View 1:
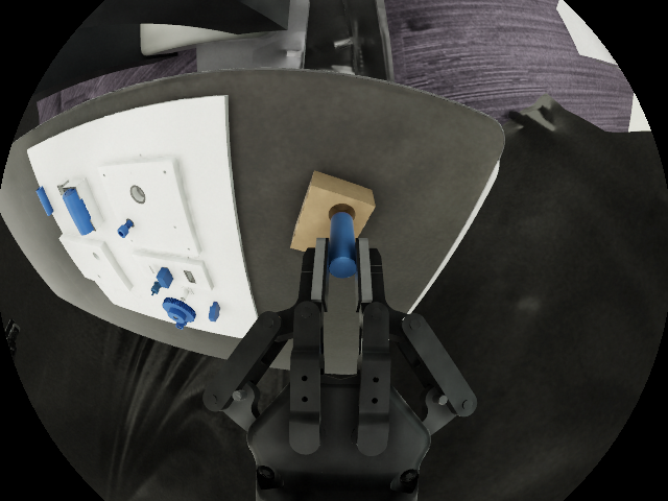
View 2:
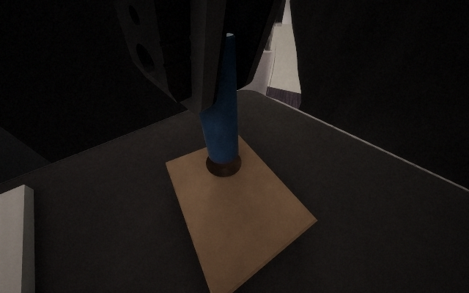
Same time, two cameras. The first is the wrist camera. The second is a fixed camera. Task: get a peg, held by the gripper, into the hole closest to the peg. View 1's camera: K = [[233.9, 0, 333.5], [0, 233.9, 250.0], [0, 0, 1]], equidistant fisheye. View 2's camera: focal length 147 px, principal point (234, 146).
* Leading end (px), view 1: (341, 221)
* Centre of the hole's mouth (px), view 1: (341, 214)
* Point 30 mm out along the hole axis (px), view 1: (342, 242)
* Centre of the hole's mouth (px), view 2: (223, 161)
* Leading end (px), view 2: (223, 153)
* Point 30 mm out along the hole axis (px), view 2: (222, 117)
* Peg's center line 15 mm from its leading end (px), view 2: (220, 129)
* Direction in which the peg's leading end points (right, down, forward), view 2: [0.04, 0.74, 0.67]
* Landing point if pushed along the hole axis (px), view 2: (223, 162)
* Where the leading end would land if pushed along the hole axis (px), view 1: (341, 214)
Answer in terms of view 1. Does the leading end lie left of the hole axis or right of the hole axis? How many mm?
0.1 mm left
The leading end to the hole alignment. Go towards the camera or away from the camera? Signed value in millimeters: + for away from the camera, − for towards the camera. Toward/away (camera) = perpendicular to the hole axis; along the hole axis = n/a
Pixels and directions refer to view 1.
-0.1
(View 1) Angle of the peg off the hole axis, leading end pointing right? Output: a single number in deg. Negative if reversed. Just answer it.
0
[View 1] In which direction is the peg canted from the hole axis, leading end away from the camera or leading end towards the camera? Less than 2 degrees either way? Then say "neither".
Away
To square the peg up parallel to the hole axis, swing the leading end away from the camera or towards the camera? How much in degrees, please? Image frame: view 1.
6 degrees towards
